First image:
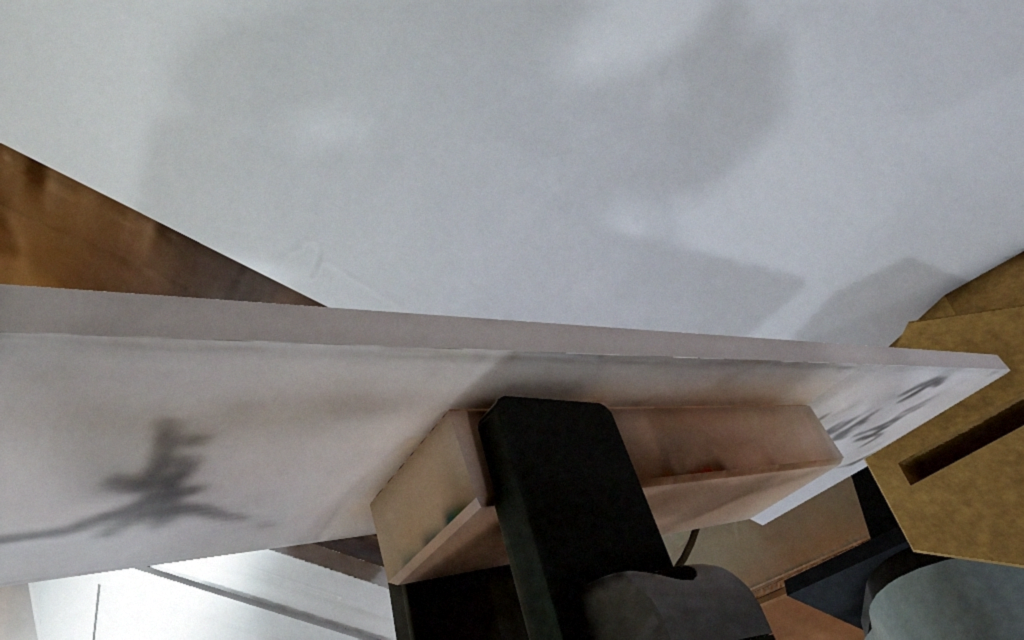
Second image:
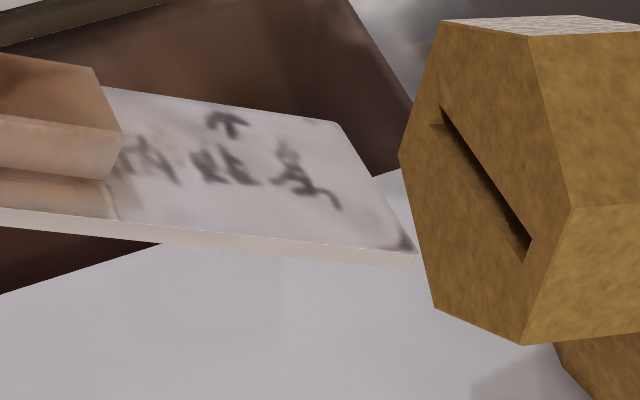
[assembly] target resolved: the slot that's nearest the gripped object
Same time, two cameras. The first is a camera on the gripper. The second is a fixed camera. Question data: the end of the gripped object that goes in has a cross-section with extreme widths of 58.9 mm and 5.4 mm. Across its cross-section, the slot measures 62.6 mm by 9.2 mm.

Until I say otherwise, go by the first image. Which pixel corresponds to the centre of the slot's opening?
[982, 431]
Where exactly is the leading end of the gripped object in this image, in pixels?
[919, 415]
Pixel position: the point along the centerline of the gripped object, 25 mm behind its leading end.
[882, 417]
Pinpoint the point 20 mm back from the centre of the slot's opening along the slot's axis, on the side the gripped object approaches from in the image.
[949, 422]
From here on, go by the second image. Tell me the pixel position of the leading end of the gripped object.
[374, 194]
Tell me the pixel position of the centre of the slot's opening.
[478, 179]
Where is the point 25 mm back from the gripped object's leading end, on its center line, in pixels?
[298, 183]
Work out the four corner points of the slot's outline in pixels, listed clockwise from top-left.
[436, 99], [532, 238], [522, 264], [428, 124]
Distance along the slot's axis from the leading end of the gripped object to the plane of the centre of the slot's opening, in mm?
33.2 mm
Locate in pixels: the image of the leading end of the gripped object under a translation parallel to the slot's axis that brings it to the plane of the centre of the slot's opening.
[479, 185]
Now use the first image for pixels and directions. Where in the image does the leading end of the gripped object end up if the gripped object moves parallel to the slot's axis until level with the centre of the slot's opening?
[976, 430]
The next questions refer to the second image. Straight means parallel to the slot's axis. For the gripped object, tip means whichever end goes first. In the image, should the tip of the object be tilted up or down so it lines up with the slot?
up
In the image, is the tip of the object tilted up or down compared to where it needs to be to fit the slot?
down
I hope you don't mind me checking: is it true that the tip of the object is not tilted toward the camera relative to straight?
Yes
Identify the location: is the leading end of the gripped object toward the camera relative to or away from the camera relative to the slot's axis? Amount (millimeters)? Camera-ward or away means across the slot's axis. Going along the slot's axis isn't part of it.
toward, 0.5 mm
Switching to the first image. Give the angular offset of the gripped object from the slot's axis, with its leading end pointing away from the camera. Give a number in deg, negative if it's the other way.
10
